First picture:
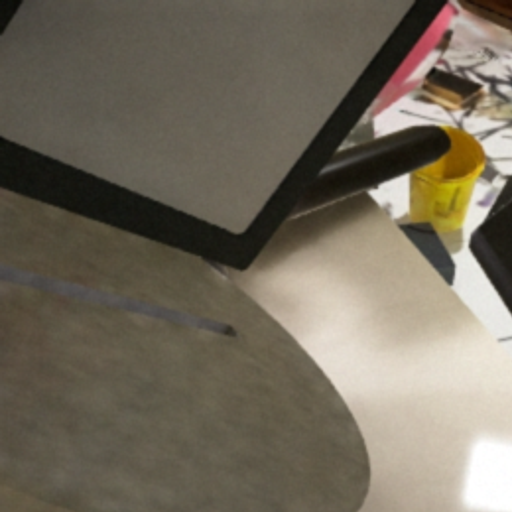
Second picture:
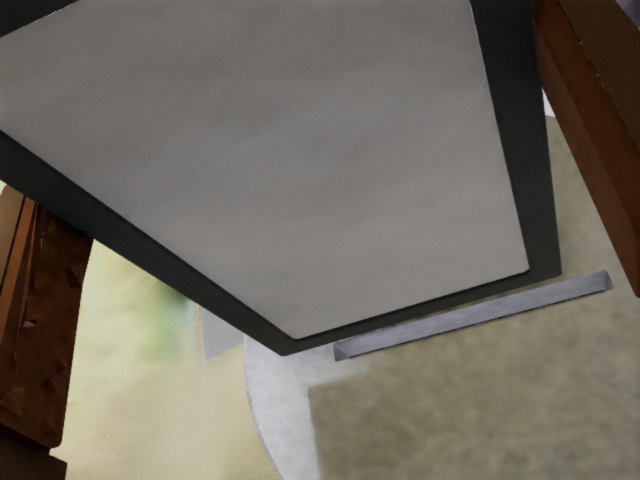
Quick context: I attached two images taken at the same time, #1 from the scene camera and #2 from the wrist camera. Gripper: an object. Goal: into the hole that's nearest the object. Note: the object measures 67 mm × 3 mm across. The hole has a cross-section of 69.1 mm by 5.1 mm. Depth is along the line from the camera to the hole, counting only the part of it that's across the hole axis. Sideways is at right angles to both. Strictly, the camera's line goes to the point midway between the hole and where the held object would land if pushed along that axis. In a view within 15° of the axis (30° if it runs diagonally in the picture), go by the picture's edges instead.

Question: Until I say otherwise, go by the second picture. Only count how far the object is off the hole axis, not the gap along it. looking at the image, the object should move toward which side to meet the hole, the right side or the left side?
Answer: the right side

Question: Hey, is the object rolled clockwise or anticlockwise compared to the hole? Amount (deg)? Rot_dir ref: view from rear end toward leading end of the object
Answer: 1° anticlockwise

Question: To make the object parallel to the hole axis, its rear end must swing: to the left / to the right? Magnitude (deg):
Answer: 0°

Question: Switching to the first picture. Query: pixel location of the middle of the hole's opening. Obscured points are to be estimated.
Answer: (101, 297)

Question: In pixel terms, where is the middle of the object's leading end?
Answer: (100, 219)

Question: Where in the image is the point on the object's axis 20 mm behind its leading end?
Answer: (168, 121)

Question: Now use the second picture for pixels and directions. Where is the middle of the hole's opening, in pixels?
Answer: (465, 317)

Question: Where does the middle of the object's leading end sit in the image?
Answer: (413, 312)

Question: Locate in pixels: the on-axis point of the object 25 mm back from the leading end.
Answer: (384, 274)

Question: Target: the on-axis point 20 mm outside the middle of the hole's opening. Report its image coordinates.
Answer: (451, 289)

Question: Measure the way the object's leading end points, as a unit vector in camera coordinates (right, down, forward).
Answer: [0.35, 0.40, 0.85]

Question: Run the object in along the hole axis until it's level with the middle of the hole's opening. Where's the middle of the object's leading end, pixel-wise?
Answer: (426, 331)

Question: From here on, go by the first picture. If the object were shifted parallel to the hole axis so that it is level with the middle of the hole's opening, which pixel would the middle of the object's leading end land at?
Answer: (52, 287)

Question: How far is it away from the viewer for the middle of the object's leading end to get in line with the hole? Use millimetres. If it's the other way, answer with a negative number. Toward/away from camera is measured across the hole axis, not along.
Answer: 7

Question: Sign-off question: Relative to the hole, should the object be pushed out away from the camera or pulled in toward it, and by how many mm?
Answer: Out away from the camera, 7 mm
